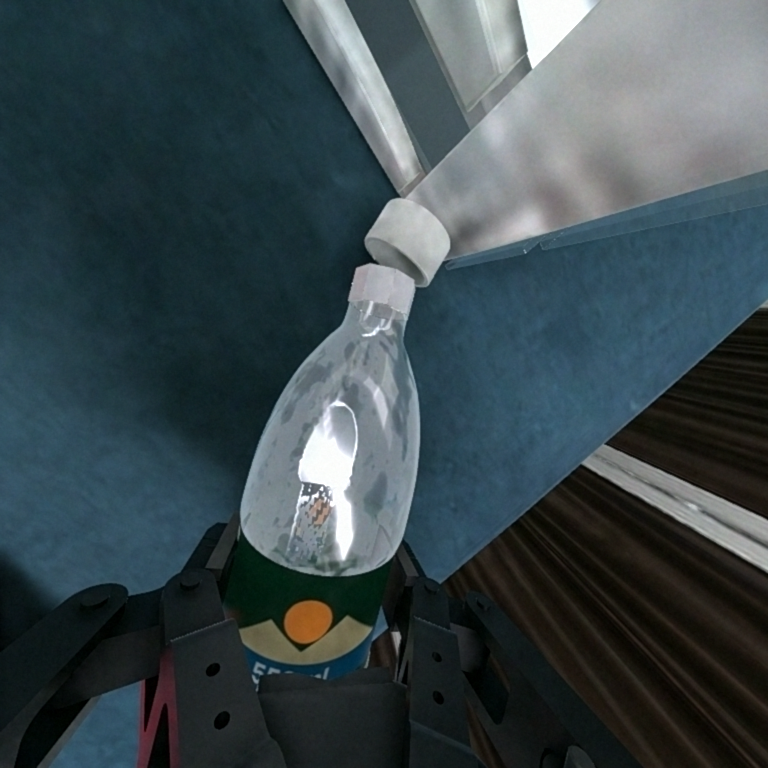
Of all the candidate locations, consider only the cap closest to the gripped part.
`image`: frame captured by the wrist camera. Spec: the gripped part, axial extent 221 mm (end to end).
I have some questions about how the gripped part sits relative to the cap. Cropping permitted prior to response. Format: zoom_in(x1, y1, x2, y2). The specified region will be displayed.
zoom_in(170, 230, 460, 520)
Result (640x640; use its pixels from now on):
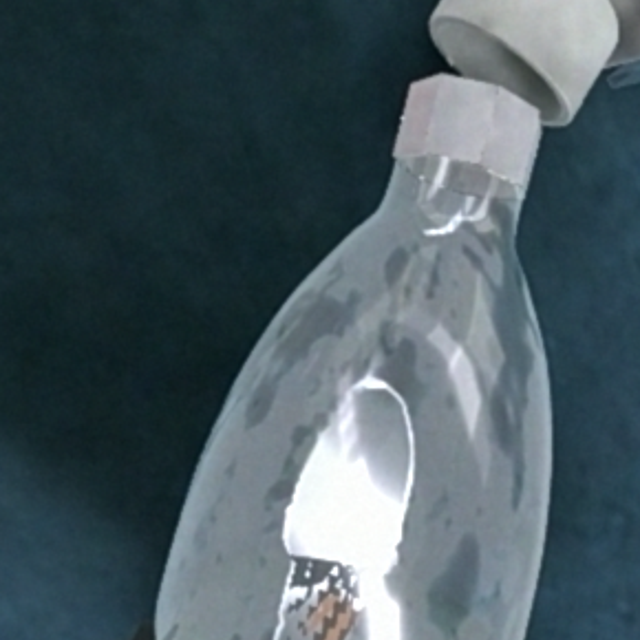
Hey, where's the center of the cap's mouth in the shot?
(499, 75)
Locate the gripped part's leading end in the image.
(478, 108)
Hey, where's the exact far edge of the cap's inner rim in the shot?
(488, 93)
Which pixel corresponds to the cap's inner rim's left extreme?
(437, 30)
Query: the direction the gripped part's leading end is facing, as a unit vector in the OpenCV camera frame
[0.25, -0.97, -0.02]
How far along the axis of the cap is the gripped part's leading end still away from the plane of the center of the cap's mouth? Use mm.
7 mm
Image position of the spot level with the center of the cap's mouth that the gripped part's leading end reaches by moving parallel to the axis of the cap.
(498, 75)
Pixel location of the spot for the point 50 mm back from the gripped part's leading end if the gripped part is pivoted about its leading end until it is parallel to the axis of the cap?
(342, 327)
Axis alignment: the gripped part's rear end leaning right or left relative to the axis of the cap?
Right
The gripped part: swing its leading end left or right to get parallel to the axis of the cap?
Right
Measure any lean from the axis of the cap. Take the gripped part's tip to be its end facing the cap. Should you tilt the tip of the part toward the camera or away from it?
toward
